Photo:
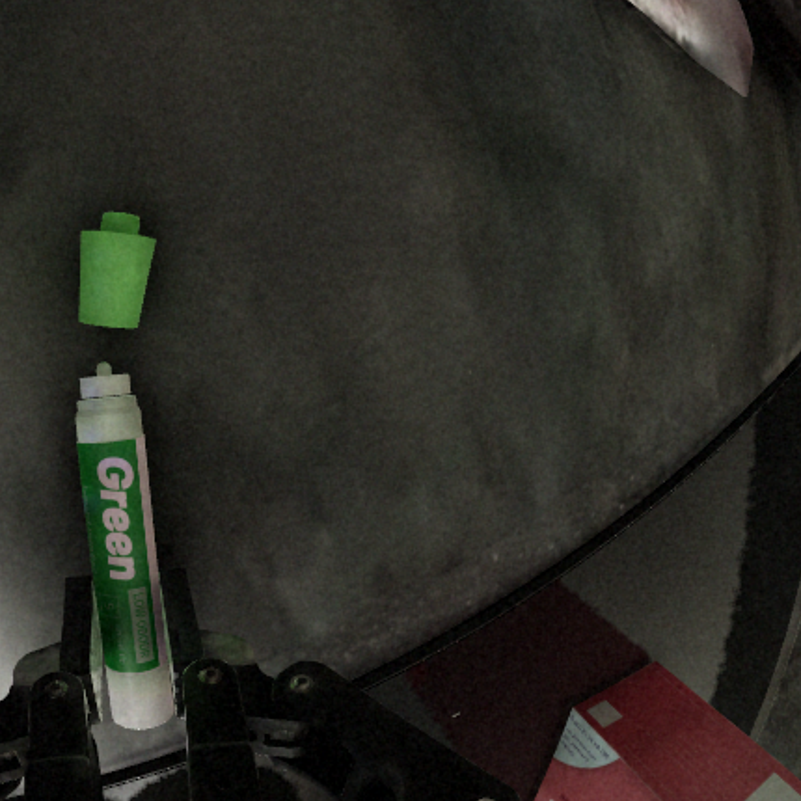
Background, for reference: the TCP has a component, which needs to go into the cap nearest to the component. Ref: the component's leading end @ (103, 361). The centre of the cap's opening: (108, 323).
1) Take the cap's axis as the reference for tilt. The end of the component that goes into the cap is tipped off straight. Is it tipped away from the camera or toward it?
away
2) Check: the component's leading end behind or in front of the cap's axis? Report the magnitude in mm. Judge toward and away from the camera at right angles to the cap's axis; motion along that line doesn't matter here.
Hard to tell from this view: somewhere between 9.0 mm in front and 13.0 mm behind. A closer look or another angle would help.
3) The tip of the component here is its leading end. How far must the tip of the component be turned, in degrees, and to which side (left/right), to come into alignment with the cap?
11 degrees, right
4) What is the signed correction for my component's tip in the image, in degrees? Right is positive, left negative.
11°
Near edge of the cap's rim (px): (108, 326)
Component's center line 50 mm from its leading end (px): (122, 549)
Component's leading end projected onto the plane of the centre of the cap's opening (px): (107, 323)
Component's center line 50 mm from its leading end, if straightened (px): (86, 536)
